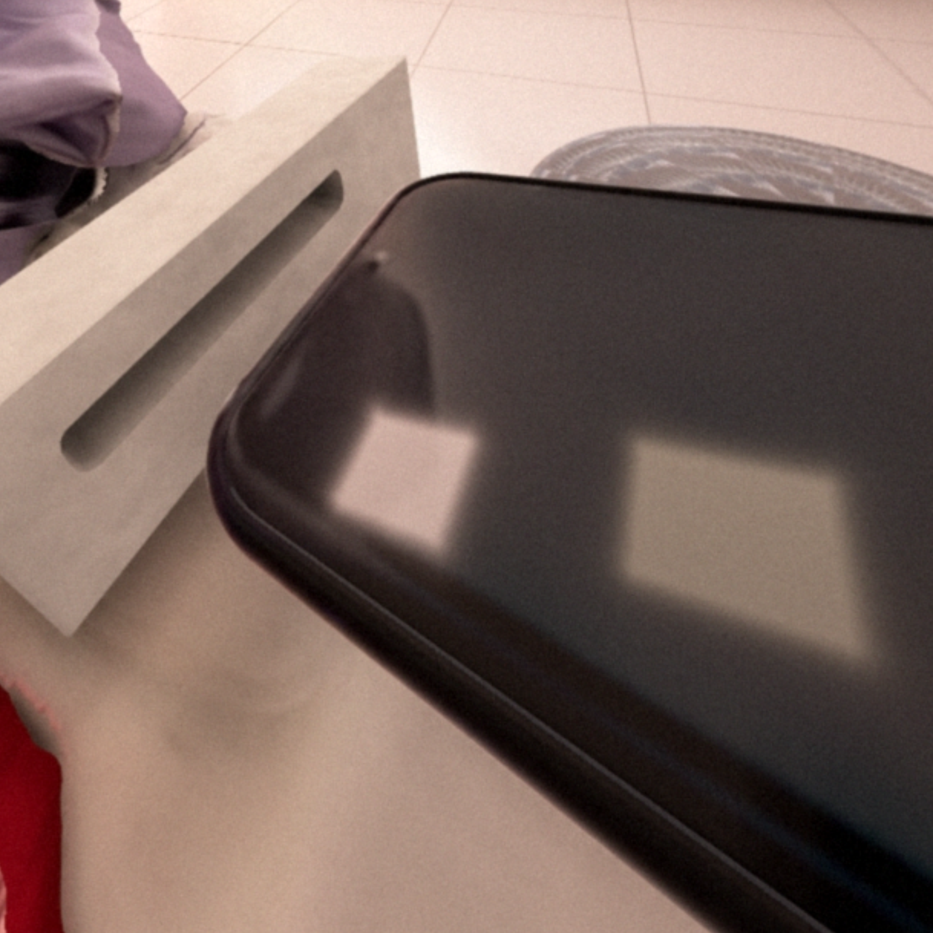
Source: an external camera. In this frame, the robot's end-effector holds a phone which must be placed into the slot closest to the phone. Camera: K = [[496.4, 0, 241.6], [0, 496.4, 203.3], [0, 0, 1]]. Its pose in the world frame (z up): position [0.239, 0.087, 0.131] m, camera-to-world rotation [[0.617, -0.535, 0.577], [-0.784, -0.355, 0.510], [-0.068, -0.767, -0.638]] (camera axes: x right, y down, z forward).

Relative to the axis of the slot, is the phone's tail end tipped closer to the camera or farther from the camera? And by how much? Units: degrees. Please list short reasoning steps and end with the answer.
If it were straight, the phone would be seen about 60° from end-on
It's seen about 60° from end-on
Its tail end leans 60 - 60 = 0°
Answer: 0°
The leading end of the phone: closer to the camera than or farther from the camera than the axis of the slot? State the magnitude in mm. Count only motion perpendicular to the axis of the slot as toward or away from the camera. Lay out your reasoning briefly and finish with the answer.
Leading end at [322, 293], slot at [238, 290]
Gap along the axis ≈ 17.3 mm
Pushed straight in, it lands at [252, 272]
Its miss has a component of 7.7 px farther from the camera
Scale that way ≈ 3.06 px/mm
Offset = 7.7 / 3.06 = 2.5 mm
Answer: 2.5 mm farther
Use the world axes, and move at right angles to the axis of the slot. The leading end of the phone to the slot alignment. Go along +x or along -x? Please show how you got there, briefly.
Move down in the image ≈ 4.3 mm, along [-0.77, -0.17, -0.61]
Move farther from the camera ≈ -2.5 mm, along [0.63, -0.21, -0.75]
x: 4.3 × -0.77 + -2.5 × 0.63 = -4.9 mm
Answer: -x
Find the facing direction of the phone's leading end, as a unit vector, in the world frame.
[-0.01, 0.97, -0.26]
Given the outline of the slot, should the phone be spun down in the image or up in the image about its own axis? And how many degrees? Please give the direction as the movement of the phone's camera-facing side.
1° up
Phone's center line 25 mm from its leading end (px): [462, 336]
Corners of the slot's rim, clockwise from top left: [53, 442], [338, 165], [346, 201], [83, 483]
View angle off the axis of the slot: 51°
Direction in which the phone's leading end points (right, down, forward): [-0.74, -0.14, 0.65]
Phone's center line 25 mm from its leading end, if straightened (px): [461, 335]
